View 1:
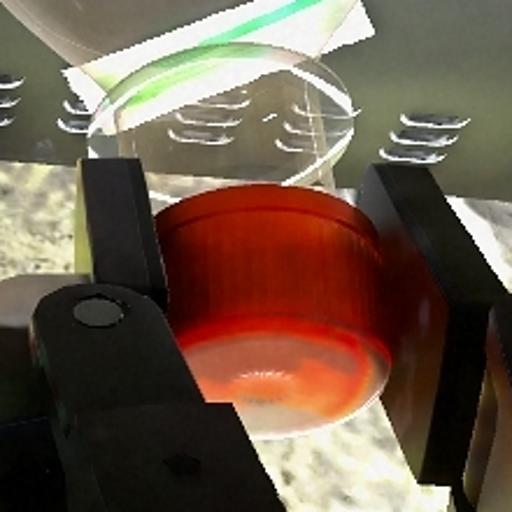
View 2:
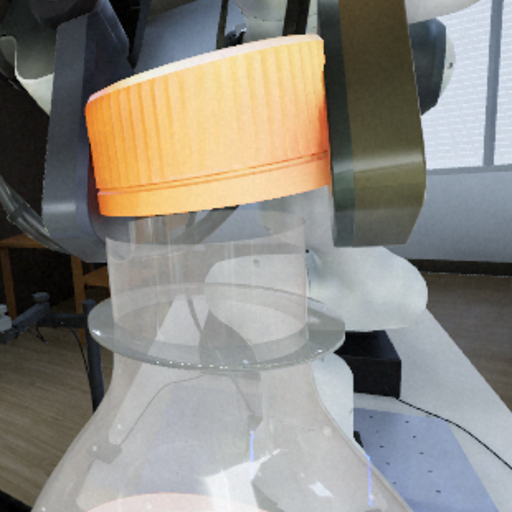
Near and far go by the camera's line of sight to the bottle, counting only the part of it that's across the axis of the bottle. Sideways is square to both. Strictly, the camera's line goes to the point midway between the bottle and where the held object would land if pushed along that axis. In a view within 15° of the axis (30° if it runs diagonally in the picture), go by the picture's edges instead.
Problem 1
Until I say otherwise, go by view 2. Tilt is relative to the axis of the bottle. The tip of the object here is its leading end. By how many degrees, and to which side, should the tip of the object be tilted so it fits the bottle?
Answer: 4.0° to the left
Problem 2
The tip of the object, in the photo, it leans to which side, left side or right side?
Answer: right
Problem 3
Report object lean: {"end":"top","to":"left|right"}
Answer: {"end":"top","to":"left"}
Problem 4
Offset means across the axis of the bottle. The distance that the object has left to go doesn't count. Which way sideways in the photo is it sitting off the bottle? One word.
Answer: right
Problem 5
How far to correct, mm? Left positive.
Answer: 1.6 mm
